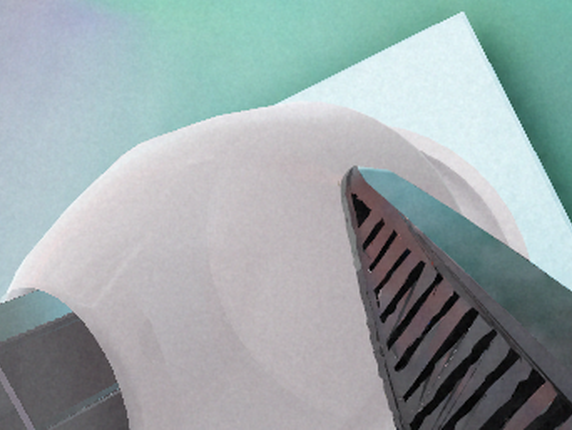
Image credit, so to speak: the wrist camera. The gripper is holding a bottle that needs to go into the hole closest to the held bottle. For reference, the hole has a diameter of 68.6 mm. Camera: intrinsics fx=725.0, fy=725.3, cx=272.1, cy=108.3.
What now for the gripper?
Swing the bottle's rear end 20° right and 10° toward the top of the picture, pivoting on its leading end. Move the bottle 3.2 mm right and 8.3 mm toward the bottom of the picture. Then guide it straight in.
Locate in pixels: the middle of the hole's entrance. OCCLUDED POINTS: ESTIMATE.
(358, 289)
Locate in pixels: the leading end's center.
(328, 260)
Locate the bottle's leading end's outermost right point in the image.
(483, 287)
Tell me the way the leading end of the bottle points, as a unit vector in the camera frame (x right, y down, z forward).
[0.60, -0.12, 0.79]
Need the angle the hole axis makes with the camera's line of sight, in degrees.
14°
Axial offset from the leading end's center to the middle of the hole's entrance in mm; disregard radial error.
Can't tell exactly when looking along the axis: roughly 1 to 19 mm. A side view would help.
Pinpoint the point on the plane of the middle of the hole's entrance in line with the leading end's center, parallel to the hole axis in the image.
(344, 252)
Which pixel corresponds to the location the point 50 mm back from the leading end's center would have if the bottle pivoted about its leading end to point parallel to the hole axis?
(247, 305)
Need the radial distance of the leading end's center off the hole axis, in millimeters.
8.9 mm
